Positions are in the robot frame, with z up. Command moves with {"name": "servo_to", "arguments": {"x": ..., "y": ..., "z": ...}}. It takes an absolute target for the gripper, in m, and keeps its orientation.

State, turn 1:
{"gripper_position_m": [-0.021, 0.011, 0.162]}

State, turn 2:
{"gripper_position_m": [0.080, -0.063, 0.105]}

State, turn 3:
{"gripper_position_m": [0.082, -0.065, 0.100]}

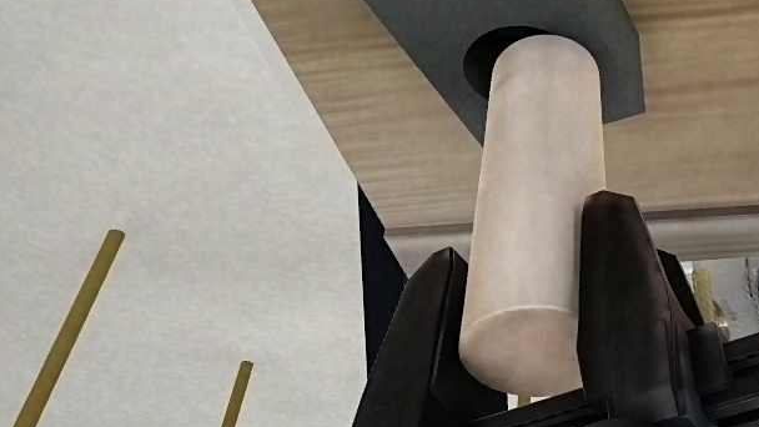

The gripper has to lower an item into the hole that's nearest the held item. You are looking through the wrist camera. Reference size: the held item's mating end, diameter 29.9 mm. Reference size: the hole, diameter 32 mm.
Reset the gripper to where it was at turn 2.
{"name": "servo_to", "arguments": {"x": 0.080, "y": -0.063, "z": 0.105}}
